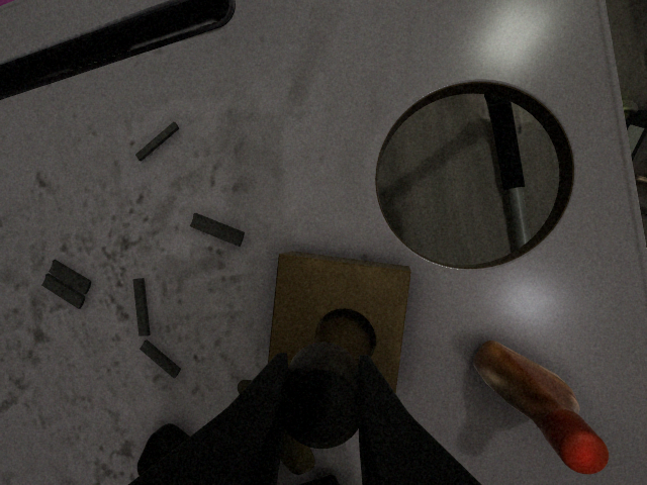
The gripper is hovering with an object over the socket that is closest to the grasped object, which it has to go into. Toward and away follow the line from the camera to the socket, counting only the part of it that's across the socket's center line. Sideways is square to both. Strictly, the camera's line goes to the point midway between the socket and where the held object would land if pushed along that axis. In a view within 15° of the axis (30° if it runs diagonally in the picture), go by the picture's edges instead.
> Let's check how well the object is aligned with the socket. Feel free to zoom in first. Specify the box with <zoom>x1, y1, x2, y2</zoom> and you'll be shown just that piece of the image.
<zoom>270, 290, 420, 440</zoom>
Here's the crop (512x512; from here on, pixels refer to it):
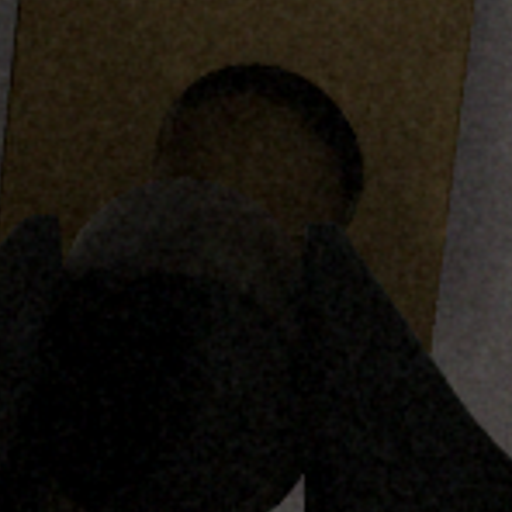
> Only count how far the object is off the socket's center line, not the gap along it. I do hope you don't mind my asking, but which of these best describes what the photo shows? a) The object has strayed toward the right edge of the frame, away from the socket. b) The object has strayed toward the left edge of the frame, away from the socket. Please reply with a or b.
b
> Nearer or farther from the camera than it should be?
farther
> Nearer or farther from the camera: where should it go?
nearer
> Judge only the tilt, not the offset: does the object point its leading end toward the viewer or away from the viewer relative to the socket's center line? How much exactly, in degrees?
Away, 5 degrees
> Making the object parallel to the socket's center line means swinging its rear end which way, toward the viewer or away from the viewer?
Away
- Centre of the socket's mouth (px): x=256, y=168
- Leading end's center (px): x=183, y=299
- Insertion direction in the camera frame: [0.21, -0.04, 0.98]
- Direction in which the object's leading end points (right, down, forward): [0.04, -0.02, 1.00]
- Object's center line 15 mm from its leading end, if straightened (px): x=146, y=375
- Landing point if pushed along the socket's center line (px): x=238, y=187
